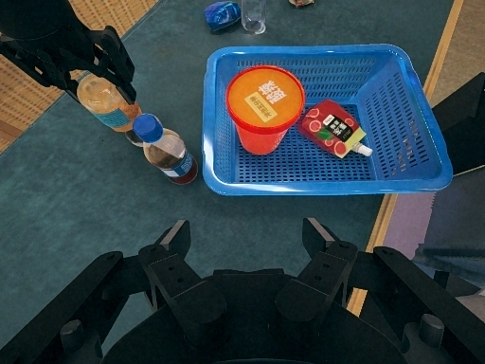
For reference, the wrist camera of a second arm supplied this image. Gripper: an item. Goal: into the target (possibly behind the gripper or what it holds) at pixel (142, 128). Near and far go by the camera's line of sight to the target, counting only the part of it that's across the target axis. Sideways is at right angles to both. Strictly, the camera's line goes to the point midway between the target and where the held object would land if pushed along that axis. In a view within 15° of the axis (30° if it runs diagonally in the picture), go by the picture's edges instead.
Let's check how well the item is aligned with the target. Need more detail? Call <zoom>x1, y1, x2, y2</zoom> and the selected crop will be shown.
<zoom>80, 60, 190, 170</zoom>
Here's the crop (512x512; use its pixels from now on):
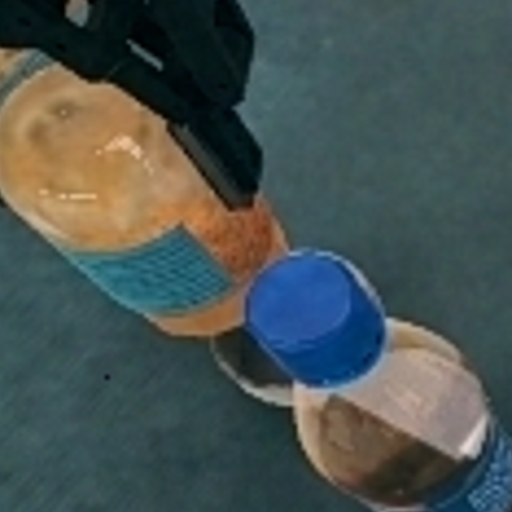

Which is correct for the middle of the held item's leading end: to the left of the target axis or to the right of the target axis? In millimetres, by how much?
11 mm left

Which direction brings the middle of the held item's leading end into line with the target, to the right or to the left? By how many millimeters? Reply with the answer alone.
11 mm right

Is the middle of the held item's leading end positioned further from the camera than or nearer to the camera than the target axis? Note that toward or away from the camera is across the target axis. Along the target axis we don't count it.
further

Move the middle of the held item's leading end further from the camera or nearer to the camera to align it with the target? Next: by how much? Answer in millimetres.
20 mm nearer
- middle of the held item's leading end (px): [211, 269]
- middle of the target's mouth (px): [292, 318]
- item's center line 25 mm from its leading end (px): [172, 226]
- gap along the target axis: 24 mm
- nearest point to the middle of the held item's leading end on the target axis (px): [261, 283]
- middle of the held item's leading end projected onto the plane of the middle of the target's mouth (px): [245, 305]
